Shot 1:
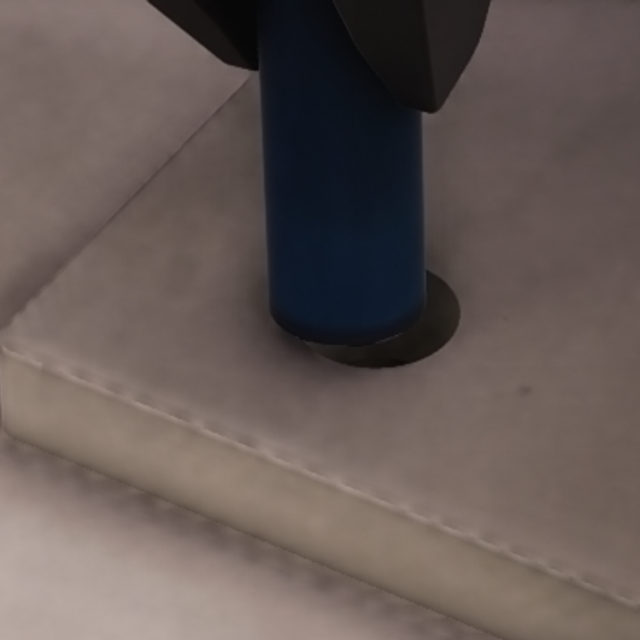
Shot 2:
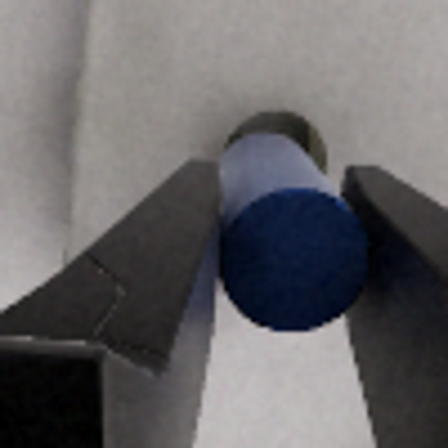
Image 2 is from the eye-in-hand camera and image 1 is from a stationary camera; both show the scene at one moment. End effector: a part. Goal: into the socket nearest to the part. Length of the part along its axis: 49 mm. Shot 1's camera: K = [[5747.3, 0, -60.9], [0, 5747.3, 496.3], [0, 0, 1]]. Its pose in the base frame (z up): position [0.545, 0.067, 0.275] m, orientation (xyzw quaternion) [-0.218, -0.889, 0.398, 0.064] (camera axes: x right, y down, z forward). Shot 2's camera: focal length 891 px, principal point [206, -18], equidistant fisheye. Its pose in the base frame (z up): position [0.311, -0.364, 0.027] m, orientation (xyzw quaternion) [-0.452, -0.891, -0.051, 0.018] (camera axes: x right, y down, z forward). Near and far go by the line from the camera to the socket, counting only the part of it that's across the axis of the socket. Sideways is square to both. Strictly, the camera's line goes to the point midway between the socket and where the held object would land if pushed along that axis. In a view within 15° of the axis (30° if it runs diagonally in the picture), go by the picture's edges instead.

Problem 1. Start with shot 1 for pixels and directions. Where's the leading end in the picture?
[347, 307]
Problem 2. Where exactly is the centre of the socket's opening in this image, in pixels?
[376, 312]
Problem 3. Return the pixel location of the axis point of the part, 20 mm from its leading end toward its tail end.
[342, 138]
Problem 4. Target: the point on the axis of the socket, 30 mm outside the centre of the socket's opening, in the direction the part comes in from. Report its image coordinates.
[374, 82]
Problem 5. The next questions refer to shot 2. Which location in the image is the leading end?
[263, 181]
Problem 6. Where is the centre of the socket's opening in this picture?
[274, 162]
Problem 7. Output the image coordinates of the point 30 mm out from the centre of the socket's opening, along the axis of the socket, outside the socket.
[310, 225]
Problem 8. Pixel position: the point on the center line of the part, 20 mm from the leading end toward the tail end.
[273, 207]
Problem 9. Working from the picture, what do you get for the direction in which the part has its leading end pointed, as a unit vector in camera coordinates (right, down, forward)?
[0.00, 0.05, 1.00]
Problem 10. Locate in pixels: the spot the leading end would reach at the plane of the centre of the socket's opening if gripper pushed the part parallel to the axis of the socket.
[261, 178]
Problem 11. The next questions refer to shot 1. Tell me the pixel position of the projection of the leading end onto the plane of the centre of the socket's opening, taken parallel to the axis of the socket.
[347, 322]
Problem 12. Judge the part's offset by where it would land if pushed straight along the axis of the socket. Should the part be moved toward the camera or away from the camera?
away from the camera
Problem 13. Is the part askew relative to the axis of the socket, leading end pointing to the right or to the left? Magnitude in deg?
right, 1°
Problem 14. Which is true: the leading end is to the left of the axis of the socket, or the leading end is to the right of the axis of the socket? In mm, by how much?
left, 3 mm
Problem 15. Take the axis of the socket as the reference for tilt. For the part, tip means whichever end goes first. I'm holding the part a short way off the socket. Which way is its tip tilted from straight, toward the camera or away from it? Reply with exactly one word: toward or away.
toward
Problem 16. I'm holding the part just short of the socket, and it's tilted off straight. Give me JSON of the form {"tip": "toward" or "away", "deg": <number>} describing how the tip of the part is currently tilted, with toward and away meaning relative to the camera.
{"tip": "toward", "deg": 8}
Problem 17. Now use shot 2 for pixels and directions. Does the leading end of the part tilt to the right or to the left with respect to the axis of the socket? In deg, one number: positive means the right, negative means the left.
1
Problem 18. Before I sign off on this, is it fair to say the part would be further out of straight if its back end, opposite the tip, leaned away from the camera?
No
